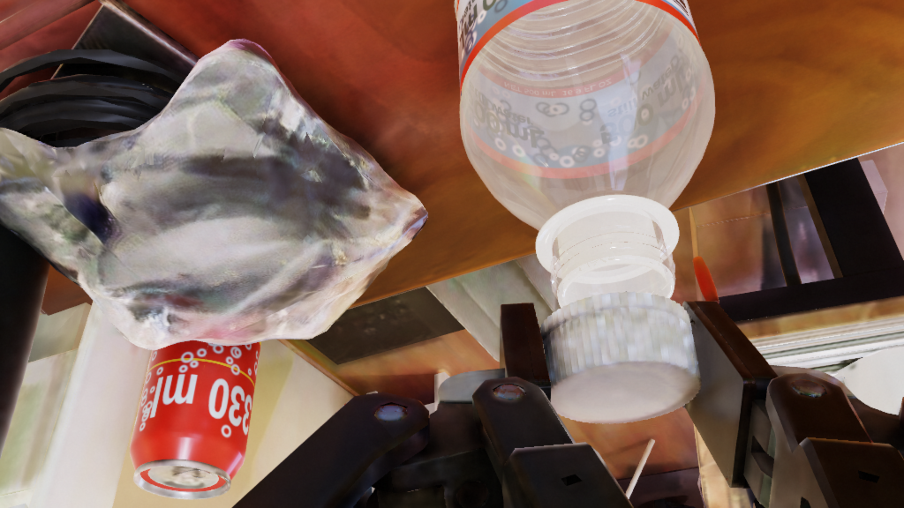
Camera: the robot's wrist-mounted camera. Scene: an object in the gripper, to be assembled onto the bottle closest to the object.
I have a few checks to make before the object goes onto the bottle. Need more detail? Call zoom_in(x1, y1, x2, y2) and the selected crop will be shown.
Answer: zoom_in(470, 180, 760, 470)
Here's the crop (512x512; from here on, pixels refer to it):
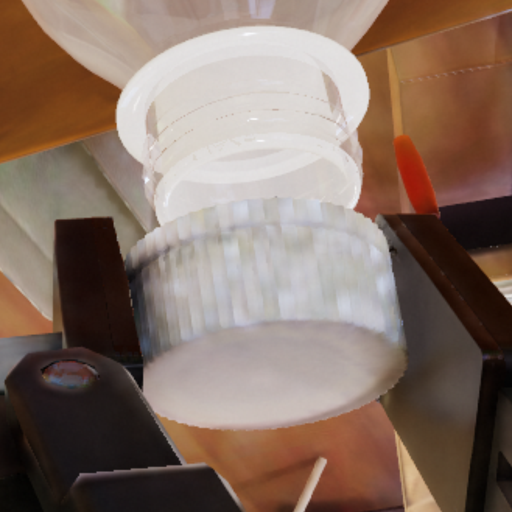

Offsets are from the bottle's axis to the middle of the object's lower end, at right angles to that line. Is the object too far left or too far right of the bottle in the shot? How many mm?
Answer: Left, 1.8 mm

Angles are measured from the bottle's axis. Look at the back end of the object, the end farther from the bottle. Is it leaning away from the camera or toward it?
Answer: Away

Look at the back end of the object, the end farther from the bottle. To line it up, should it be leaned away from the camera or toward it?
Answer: Toward it

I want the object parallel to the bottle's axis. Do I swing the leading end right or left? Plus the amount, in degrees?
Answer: 0.2° left

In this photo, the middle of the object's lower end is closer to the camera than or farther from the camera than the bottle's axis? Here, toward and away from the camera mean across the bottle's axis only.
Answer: Closer

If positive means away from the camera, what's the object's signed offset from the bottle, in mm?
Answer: -5.2 mm

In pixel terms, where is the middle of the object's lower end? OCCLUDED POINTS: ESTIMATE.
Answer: (251, 263)

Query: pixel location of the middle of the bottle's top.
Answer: (257, 202)

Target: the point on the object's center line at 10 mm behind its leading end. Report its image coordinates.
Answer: (264, 342)

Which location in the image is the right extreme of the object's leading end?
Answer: (387, 244)

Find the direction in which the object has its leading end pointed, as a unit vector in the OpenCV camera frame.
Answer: [-0.03, -0.82, 0.57]

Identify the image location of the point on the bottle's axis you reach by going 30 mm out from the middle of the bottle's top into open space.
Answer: (296, 429)

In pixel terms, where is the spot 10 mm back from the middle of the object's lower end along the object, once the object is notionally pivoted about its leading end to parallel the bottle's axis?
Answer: (264, 340)

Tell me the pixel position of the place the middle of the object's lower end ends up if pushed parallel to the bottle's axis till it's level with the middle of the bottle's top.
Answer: (238, 181)

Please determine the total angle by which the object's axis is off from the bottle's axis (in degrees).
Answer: 2.0
